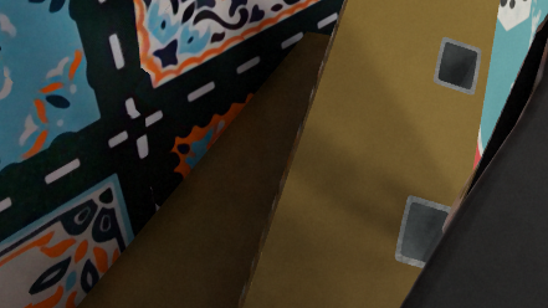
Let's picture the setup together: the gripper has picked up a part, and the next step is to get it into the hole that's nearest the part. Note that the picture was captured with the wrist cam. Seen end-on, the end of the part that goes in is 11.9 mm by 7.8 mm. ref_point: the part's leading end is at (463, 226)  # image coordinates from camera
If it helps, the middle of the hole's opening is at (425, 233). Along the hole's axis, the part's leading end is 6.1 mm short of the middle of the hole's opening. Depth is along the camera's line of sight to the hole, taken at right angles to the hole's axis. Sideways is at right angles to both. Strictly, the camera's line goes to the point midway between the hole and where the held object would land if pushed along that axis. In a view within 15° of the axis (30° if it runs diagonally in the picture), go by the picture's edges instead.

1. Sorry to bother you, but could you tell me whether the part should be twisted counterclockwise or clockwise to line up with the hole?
Counterclockwise
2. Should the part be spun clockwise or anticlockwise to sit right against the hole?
anticlockwise
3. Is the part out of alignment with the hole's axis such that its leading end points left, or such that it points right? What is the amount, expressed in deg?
1.3 degrees left
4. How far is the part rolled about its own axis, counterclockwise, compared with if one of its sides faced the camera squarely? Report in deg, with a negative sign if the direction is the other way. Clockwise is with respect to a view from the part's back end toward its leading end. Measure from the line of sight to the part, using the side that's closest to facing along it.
+9.2
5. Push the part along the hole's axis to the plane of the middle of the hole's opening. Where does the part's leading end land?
(453, 242)
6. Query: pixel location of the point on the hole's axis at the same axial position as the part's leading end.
(434, 217)
